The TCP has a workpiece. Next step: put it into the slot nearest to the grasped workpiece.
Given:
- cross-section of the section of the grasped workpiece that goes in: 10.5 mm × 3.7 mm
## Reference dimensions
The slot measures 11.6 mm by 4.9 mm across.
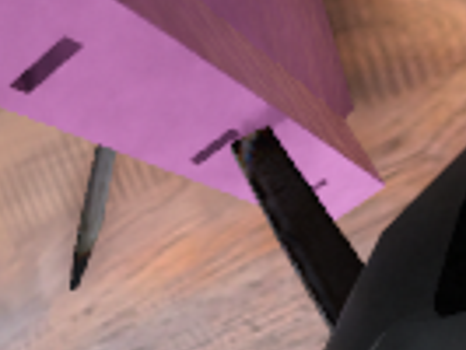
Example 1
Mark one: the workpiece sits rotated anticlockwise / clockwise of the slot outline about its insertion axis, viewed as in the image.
clockwise
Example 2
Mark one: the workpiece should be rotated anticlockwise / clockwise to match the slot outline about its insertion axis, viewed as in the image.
anticlockwise
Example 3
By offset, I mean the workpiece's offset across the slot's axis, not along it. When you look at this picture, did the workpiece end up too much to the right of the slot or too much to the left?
right
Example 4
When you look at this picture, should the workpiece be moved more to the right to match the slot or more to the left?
left
